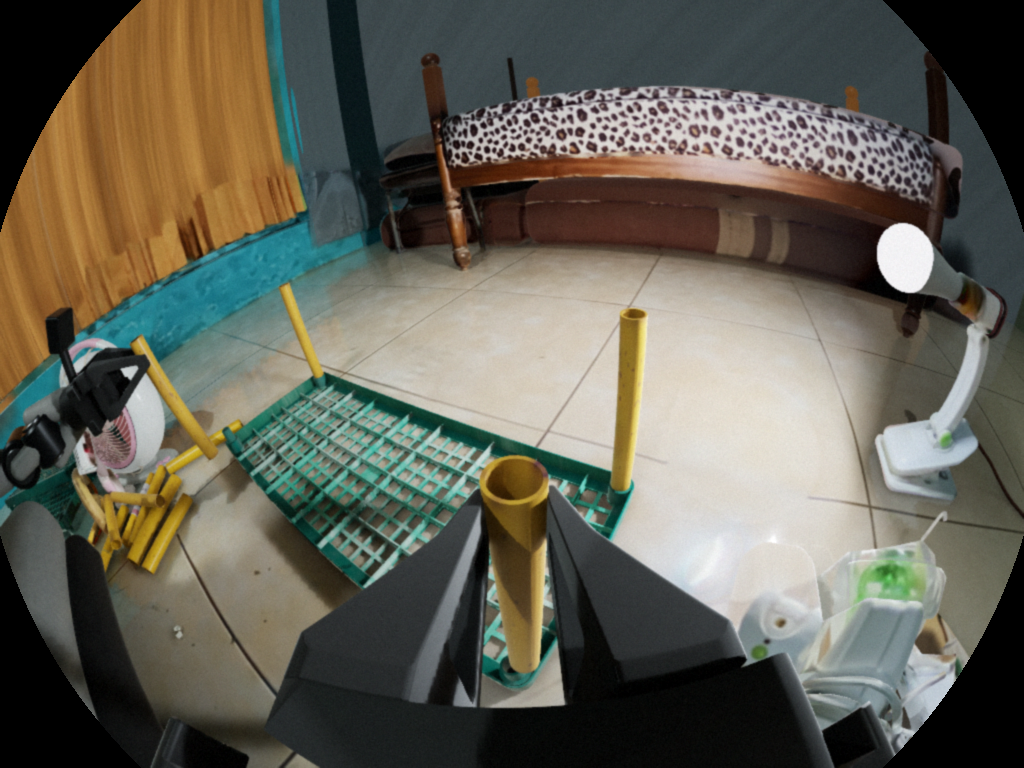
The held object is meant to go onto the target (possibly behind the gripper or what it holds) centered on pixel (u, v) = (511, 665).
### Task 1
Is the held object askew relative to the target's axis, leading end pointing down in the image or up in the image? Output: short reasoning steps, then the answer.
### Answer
Leading end at (524, 660)
50 mm back along its center line: (523, 636)
If it were straight, that would be at (515, 641)
The difference has a component of 5.0 px up in the image
At about 1.65 px/mm, that's 5.0 / 1.65 = 3.0 mm
Its top leans asin(3.0 / 50) = 3° that way, so its leading end points down in the image
So: Down
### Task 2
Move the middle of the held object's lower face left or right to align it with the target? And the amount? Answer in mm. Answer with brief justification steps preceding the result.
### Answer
Leading end at (524, 660), target at (511, 665)
Gap along the axis ≈ 4.3 mm
Pushed straight on, it lands at (525, 661)
Its miss has a component of 13.9 px right
Scale that way ≈ 1.51 px/mm
Offset = 13.9 / 1.51 = 9.2 mm
So: 9.2 mm left
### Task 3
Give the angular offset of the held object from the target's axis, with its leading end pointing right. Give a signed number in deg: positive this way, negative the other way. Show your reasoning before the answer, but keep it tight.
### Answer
Leading end at (524, 660)
50 mm back along its center line: (523, 636)
If it were straight, that would be at (515, 641)
The difference has a component of 7.3 px right
At about 1.85 px/mm, that's 7.3 / 1.85 = 3.9 mm
Its top leans asin(3.9 / 50) = 4° that way, so its leading end points left
So: -4
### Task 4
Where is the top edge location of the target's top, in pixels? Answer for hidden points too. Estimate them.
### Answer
(511, 654)
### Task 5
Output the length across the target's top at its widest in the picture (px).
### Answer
24
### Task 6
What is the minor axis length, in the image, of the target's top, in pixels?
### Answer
21
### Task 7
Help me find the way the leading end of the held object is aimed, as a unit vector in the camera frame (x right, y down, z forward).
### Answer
[0.04, 0.86, 0.51]
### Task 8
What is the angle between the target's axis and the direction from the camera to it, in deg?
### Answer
14
